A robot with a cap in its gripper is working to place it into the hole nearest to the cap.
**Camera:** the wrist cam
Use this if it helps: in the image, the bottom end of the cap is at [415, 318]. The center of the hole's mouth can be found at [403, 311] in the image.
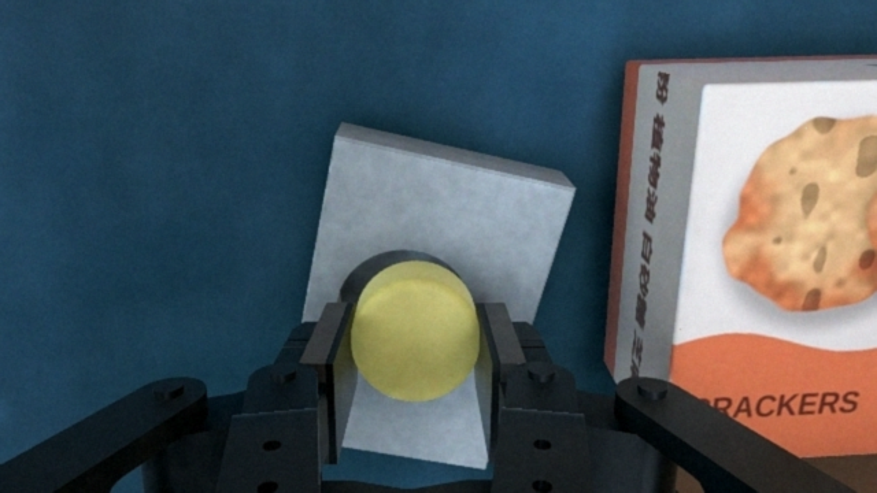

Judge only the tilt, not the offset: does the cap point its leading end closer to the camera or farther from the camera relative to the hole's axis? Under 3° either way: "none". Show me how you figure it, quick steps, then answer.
If it were straight, the cap would be seen about 28° from end-on
It's seen about 19° from end-on
Its tail end leans 28 - 19 = 9° closer to the camera, so its leading end points farther from the camera
So: farther
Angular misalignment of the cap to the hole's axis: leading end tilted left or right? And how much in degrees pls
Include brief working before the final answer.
Leading end at [415, 318]
10 mm back along its center line: [415, 331]
If it were straight, that would be at [416, 338]
The difference has a component of 0.6 px left
At about 4.11 px/mm, that's 0.6 / 4.11 = 0.1 mm
Its tail end leans asin(0.1 / 10) = 1° that way, so its leading end points right
So: 1° right
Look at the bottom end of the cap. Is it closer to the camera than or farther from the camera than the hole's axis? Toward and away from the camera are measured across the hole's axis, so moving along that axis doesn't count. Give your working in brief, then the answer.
Leading end at [415, 318], hole at [403, 311]
Gap along the axis ≈ 5.6 mm
Pushed straight in, it lands at [415, 308]
Its miss has a component of 2.8 px closer to the camera
Scale that way ≈ 3.35 px/mm
Offset = 2.8 / 3.35 = 0.8 mm
So: closer
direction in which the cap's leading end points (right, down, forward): [-0.03, -0.21, 0.98]
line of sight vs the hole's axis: 27°
